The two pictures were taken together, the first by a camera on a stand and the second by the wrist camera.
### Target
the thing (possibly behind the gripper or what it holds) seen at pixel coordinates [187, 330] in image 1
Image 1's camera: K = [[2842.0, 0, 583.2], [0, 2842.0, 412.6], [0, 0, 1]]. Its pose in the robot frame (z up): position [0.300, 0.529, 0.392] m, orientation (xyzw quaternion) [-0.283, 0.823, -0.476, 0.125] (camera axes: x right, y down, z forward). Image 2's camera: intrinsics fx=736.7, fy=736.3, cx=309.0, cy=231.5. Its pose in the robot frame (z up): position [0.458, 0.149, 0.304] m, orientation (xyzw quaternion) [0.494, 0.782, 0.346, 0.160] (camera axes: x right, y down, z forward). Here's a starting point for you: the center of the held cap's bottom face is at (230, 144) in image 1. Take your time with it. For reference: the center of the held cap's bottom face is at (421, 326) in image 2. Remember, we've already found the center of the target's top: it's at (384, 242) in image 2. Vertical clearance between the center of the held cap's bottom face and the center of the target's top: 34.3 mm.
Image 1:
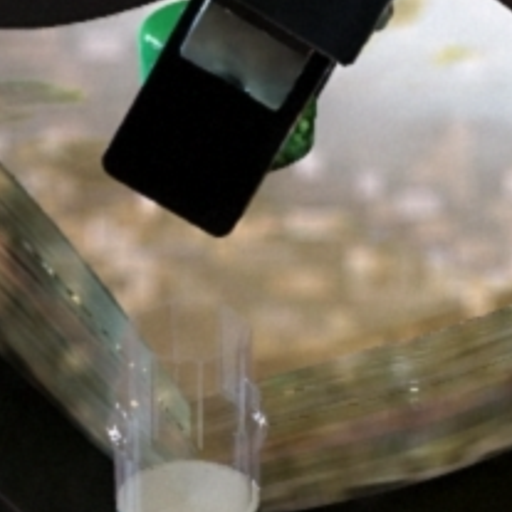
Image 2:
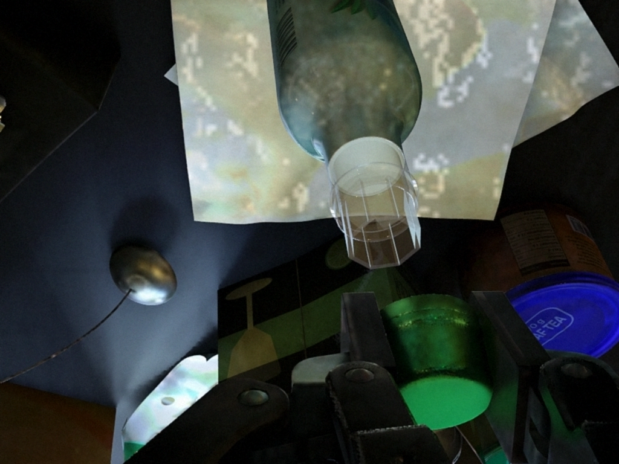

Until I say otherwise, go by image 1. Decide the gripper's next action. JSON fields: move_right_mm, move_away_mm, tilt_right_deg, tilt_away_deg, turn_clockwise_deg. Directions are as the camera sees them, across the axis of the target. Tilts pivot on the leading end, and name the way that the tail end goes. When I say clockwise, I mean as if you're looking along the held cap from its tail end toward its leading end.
{"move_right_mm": -6.6, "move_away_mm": 4.1, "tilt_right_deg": 3, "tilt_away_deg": -3, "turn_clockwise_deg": 0}
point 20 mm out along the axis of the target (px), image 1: (186, 216)
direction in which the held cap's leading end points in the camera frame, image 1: [-0.01, 0.88, 0.48]
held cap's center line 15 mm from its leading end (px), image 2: (433, 385)
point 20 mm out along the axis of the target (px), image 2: (398, 300)
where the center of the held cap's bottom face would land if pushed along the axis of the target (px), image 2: (395, 222)
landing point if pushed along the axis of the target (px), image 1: (230, 343)
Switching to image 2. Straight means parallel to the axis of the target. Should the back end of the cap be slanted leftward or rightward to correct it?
It should be slanted rightward.
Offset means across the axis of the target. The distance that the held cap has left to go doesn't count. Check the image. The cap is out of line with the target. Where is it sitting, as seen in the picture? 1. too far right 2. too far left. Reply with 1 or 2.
1
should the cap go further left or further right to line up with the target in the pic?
further left
